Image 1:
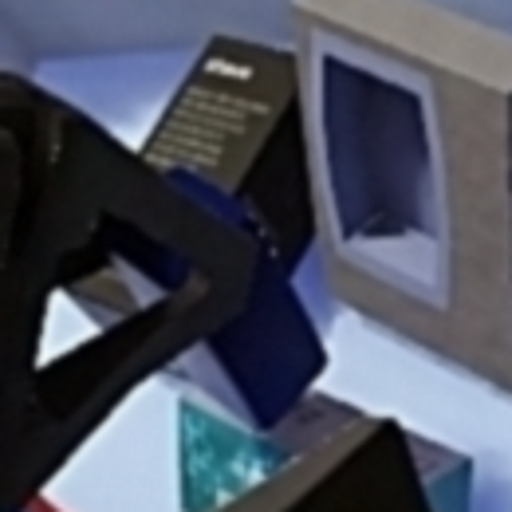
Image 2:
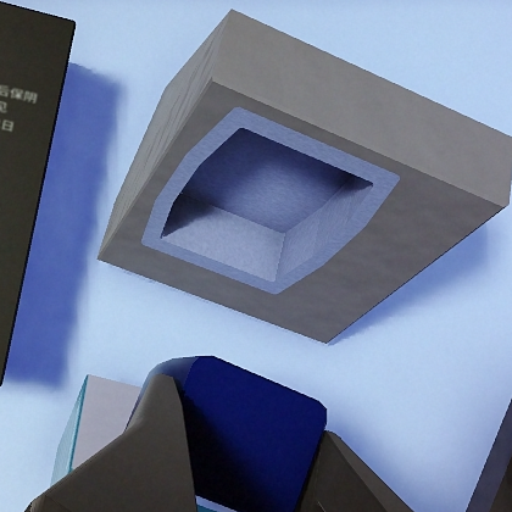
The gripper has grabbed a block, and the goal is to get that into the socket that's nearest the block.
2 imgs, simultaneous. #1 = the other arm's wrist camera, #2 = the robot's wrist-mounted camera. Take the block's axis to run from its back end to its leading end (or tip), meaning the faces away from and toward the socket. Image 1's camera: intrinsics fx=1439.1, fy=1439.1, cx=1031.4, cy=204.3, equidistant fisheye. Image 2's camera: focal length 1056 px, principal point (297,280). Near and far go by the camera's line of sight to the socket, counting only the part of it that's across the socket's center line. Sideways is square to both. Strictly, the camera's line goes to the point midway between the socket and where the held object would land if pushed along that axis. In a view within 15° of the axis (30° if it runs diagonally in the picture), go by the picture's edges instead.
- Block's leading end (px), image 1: (257,263)
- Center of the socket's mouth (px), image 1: (378,173)
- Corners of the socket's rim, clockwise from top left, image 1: (315,49), (428,98), (442,292), (337,238)
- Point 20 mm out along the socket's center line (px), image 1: (319,216)
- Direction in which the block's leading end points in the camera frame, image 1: [0.46, -0.66, 0.60]
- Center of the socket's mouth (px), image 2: (258,213)
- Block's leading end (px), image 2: (233,385)
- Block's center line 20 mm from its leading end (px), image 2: (196,479)
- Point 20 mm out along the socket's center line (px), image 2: (240,291)
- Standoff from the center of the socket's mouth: 41.9 mm
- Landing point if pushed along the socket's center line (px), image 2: (272,212)
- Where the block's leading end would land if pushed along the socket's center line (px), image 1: (385,168)
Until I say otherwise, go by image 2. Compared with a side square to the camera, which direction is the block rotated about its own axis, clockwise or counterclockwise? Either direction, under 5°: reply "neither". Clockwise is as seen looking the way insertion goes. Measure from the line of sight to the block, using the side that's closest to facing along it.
Clockwise
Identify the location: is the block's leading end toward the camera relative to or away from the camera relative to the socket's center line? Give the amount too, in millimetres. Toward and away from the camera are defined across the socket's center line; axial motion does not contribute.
Toward, 1.6 mm
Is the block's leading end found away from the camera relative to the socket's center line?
No
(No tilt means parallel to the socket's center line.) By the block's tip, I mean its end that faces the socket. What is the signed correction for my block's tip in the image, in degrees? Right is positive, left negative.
-8.0°
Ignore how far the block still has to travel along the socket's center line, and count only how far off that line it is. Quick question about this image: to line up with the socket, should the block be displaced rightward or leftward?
It should be displaced leftward.
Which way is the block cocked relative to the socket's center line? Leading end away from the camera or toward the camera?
Toward
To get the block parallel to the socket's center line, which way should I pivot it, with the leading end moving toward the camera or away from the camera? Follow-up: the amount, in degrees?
Away, 14.3°
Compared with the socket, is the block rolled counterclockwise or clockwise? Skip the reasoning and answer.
Counterclockwise
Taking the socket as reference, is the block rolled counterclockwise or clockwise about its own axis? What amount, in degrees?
Counterclockwise, 1.7°
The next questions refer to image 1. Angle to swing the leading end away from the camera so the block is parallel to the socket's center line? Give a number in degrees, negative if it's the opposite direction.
14.0
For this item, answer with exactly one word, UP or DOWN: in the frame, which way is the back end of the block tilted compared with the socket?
DOWN
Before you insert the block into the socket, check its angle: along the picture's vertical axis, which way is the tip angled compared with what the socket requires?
Up
